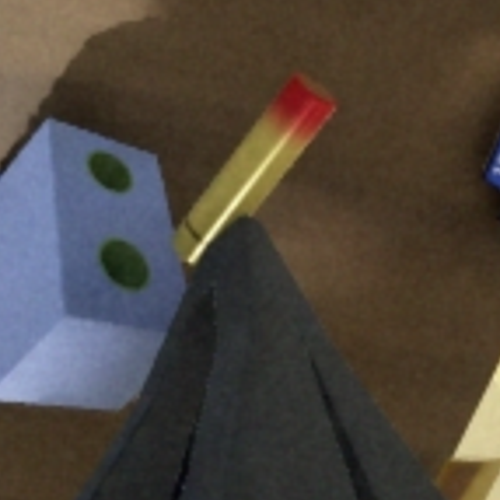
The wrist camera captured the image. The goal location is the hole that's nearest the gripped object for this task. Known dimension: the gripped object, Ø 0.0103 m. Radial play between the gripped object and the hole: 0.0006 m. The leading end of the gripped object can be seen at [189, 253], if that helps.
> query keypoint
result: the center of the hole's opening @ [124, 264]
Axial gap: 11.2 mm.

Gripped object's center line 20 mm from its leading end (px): [244, 182]
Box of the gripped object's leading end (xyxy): [168, 235, 210, 272]
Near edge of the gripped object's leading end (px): [180, 263]
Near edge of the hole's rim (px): [110, 277]
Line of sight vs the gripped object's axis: 60.4°
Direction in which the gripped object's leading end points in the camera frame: [-0.56, 0.78, 0.27]
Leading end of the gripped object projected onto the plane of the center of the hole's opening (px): [158, 283]
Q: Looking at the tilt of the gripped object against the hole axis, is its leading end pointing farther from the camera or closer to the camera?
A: Closer
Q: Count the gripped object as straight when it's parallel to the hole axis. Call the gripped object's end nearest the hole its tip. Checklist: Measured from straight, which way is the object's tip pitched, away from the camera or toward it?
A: The tip is pitched 6.3° toward the camera.
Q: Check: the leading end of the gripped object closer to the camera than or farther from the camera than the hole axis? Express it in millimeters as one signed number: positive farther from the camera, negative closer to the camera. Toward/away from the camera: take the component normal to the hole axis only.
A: 4
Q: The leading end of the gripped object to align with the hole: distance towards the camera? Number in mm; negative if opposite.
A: 4
